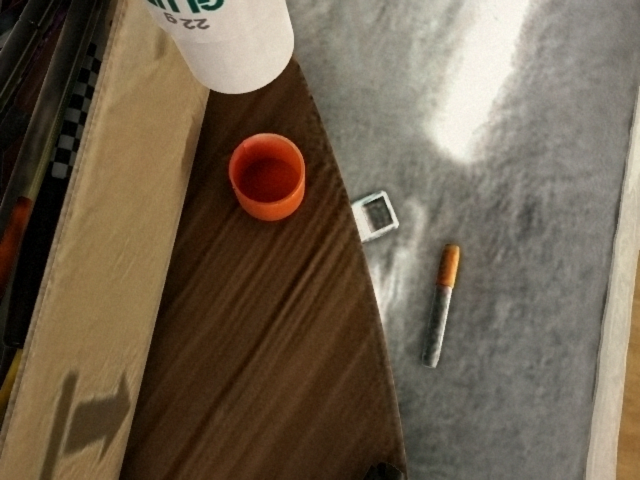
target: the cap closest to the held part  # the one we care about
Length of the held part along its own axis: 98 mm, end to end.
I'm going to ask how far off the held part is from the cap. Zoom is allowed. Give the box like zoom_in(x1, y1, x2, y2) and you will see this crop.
zoom_in(20, 0, 360, 340)
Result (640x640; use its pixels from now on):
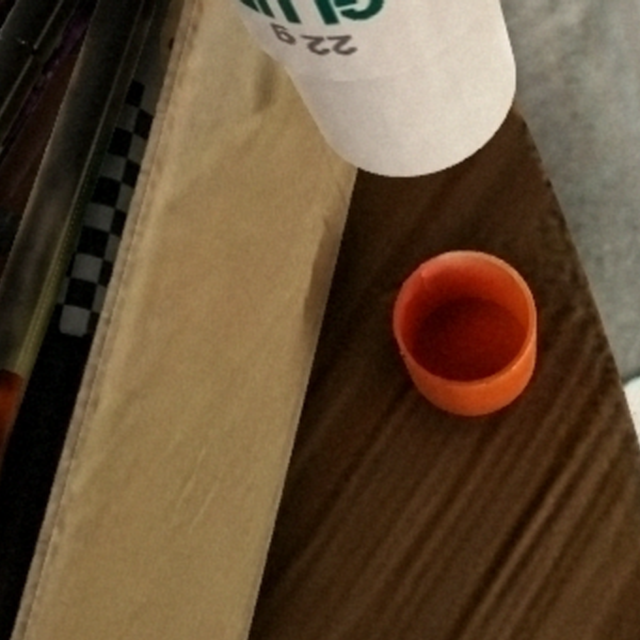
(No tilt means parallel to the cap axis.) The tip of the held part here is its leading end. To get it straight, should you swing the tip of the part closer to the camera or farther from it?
farther
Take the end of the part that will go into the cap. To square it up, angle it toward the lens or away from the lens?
Away from the lens
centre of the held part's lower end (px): (413, 86)
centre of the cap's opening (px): (464, 318)
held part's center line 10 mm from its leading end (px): (391, 28)
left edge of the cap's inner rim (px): (399, 331)
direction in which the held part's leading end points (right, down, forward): [0.12, 0.32, 0.94]
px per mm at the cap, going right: 5.5
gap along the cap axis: 86.8 mm
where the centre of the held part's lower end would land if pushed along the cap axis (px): (462, 317)
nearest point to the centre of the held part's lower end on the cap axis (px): (417, 87)
